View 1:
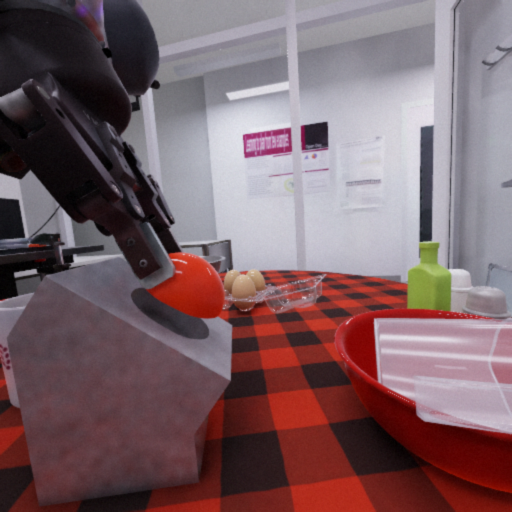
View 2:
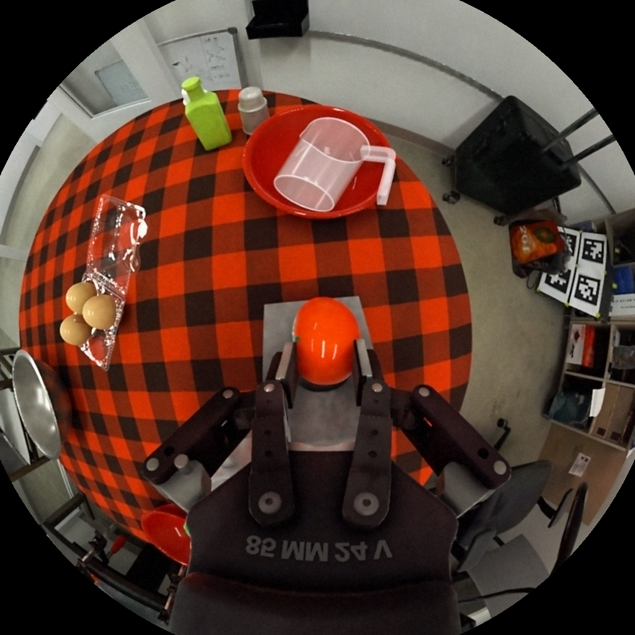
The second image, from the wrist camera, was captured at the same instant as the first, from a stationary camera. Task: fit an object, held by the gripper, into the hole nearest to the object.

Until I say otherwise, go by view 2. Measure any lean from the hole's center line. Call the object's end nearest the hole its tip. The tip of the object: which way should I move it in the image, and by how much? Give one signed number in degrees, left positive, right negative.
-7°

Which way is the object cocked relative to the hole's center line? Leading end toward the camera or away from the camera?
Away

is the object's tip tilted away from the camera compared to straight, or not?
yes

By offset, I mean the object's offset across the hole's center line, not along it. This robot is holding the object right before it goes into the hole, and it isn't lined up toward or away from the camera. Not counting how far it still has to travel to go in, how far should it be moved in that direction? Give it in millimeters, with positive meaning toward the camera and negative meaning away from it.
-1.2 mm

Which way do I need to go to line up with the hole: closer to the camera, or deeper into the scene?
Deeper into the scene.
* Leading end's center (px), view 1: [181, 294]
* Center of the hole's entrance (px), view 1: [172, 313]
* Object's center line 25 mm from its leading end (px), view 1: [197, 265]
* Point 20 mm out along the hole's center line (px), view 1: [187, 290]
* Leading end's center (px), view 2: [325, 341]
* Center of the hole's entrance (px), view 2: [322, 351]
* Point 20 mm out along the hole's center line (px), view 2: [322, 336]
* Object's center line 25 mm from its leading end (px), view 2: [331, 321]
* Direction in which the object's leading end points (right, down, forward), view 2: [-0.12, 0.55, 0.82]
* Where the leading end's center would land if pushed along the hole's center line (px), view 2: [324, 353]
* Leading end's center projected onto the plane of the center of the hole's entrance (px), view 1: [169, 312]
